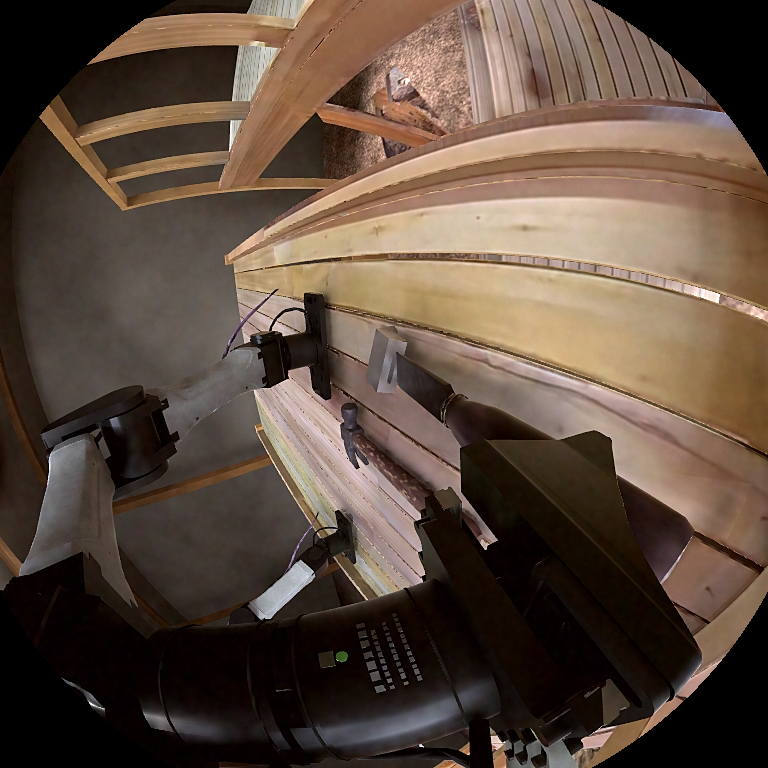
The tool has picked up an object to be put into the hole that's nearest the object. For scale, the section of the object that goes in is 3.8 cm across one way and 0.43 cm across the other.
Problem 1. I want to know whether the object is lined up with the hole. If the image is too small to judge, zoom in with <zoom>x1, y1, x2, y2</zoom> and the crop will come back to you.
<zoom>350, 330, 460, 440</zoom>
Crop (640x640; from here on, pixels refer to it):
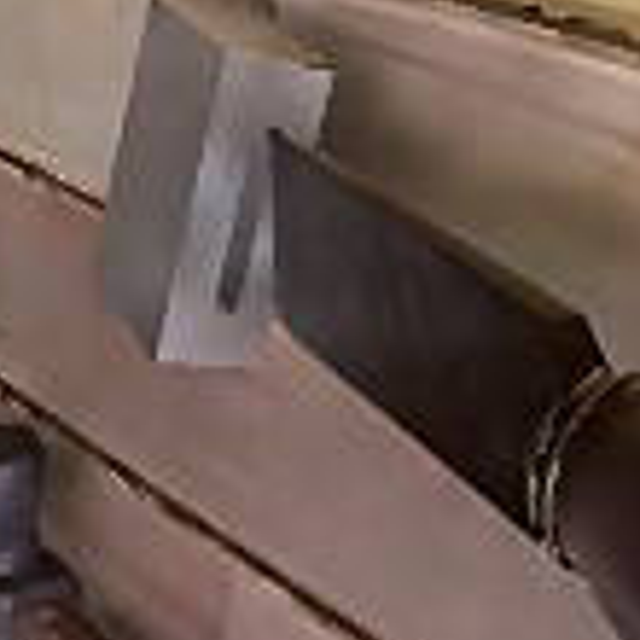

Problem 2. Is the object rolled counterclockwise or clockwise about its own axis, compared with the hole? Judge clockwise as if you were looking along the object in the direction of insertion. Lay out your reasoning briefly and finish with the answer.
Across its leading end, its midline runs from (270, 128) to (277, 317)
Matched to the hole, that would run from (294, 128) to (254, 318)
So it's rolled about 15° counterclockwise
Answer: Counterclockwise

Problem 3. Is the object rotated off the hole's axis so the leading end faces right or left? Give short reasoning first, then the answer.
Leading end at (274, 224)
50 mm back along its center line: (387, 306)
If it were straight, that would be at (377, 328)
The difference has a component of 9.8 px right
At about 5.7 px/mm, that's 9.8 / 5.7 = 1.7 mm
Its tail end leans asin(1.7 / 50) = 2° that way, so its leading end points left
Answer: Left

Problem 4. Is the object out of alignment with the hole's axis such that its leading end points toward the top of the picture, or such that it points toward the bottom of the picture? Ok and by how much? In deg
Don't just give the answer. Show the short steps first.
Leading end at (274, 224)
50 mm back along its center line: (387, 306)
If it were straight, that would be at (377, 328)
The difference has a component of 21.1 px toward the top of the picture
At about 5.64 px/mm, that's 21.1 / 5.64 = 3.7 mm
Its tail end leans asin(3.7 / 50) = 4° that way, so its leading end points toward the bottom of the picture
Answer: Down, 4°

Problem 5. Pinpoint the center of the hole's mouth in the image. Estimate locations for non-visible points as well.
(246, 222)

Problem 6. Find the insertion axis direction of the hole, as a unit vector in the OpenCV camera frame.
[-0.30, -0.38, 0.87]

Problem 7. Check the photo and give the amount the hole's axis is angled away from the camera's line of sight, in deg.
28°

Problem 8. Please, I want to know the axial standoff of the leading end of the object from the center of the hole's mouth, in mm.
3.4 mm

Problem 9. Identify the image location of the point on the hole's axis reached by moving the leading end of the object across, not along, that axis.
(252, 228)

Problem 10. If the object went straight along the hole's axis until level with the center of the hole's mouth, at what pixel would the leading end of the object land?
(267, 218)
